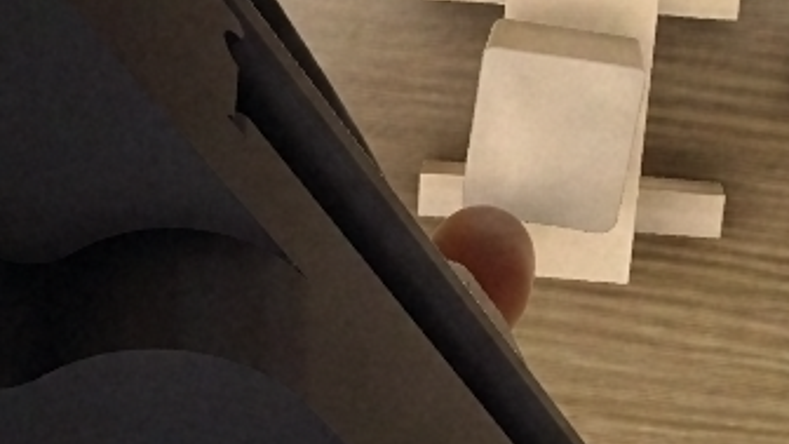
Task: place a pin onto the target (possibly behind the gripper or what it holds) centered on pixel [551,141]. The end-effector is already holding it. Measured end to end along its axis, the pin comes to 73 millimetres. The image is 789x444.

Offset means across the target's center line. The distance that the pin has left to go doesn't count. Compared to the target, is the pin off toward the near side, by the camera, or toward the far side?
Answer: Toward the far side, 18.3 mm.
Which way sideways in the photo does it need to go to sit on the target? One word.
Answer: right
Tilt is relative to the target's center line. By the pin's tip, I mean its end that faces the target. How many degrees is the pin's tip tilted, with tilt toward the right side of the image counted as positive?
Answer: 3°
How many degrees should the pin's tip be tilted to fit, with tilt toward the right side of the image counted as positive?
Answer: -3°
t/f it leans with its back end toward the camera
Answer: true
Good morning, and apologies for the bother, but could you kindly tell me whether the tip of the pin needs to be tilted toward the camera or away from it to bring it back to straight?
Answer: Toward
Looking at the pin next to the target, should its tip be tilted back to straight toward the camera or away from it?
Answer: Its tip should be tilted back toward the camera.
